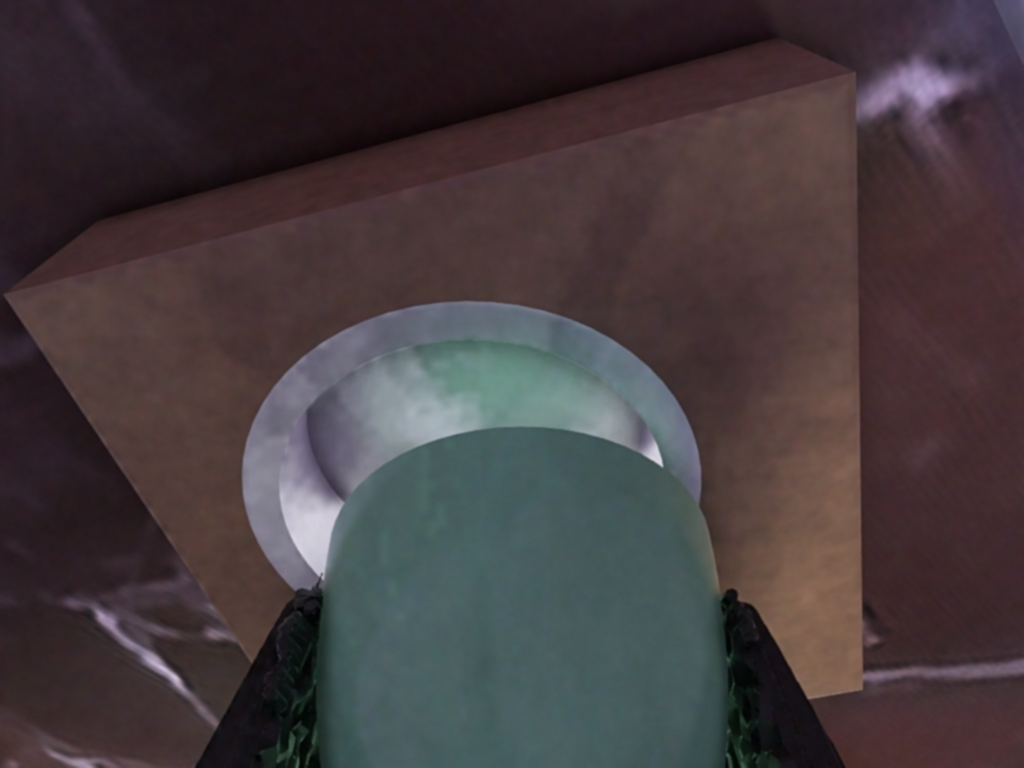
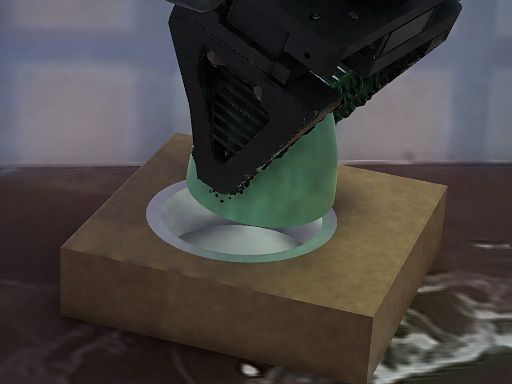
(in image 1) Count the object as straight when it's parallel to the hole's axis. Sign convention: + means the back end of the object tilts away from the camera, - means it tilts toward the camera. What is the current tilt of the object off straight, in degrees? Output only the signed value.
+6

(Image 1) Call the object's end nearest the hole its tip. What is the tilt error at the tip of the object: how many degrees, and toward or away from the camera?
6° toward the camera

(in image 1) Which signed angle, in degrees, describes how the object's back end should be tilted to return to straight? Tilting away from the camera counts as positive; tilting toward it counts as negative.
-6°

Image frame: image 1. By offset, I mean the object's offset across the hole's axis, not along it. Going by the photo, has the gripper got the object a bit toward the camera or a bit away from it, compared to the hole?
A bit away from the camera, 3.4 mm.

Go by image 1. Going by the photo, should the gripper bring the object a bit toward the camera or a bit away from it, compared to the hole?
A bit toward the camera, 3.4 mm.

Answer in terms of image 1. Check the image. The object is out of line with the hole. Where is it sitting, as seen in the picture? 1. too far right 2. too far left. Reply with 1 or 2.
1

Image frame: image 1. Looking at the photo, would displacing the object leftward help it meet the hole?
Yes
